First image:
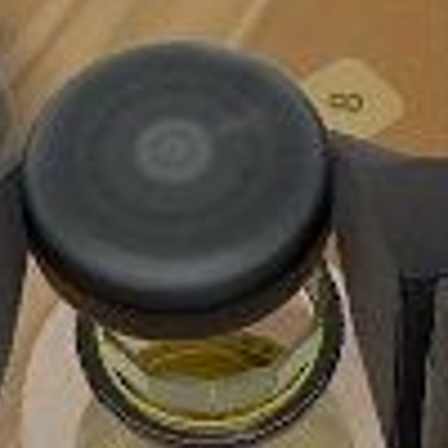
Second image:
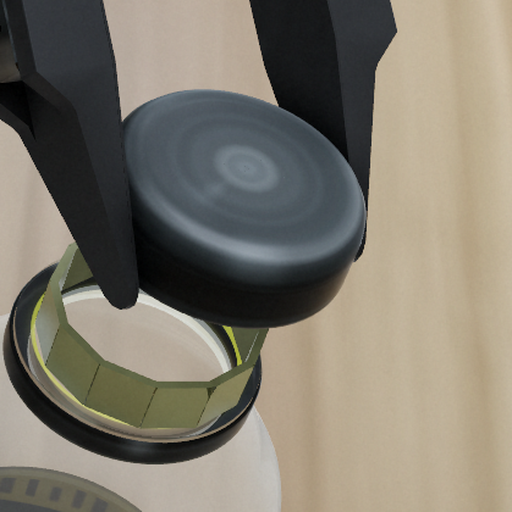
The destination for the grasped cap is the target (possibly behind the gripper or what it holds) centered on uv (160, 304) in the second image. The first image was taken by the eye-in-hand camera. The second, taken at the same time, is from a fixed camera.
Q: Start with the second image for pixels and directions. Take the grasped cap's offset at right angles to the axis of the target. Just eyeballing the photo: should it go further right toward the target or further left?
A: It should go further left.

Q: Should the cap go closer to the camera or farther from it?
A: Closer

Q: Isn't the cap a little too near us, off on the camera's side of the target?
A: No
